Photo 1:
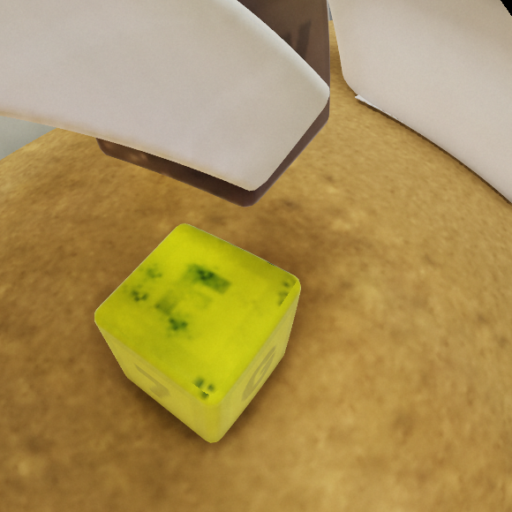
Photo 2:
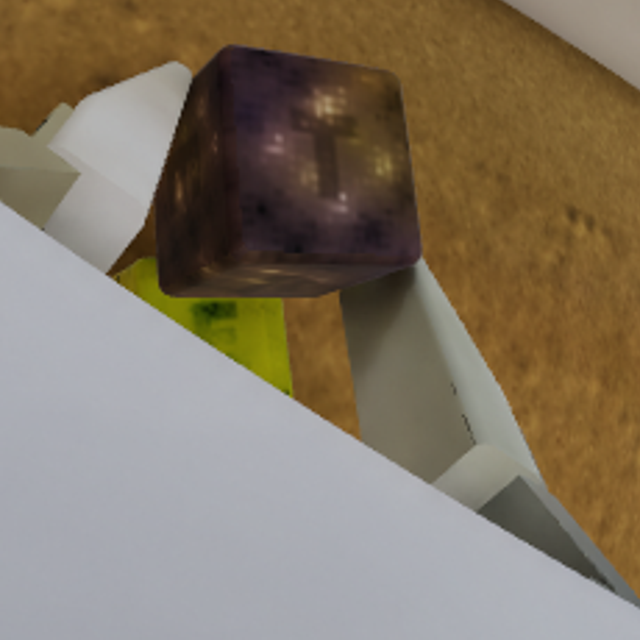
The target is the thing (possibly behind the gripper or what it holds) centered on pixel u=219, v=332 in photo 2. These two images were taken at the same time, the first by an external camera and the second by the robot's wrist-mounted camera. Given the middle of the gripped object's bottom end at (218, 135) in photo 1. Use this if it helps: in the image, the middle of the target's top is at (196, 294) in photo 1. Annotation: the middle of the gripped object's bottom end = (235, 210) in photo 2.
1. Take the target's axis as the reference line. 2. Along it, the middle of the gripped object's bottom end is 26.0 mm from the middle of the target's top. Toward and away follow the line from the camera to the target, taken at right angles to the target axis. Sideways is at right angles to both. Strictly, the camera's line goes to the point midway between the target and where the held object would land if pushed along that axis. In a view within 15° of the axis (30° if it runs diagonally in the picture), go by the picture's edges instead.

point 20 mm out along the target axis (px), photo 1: (185, 229)
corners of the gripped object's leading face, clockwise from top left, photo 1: (100, 158), (196, 88), (330, 124), (249, 218)
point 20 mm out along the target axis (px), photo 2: (258, 320)
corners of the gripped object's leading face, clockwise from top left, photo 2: (148, 118), (304, 135), (319, 298), (155, 298)
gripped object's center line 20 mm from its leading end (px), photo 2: (282, 181)
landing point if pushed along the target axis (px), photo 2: (187, 239)
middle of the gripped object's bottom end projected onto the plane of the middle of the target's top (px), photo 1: (228, 224)

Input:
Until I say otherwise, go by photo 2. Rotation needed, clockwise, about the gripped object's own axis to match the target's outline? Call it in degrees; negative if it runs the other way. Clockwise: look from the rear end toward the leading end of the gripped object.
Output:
-2

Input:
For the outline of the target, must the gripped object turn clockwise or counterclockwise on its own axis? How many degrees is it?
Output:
counterclockwise, 2°

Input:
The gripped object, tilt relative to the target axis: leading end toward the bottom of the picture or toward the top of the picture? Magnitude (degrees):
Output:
0°
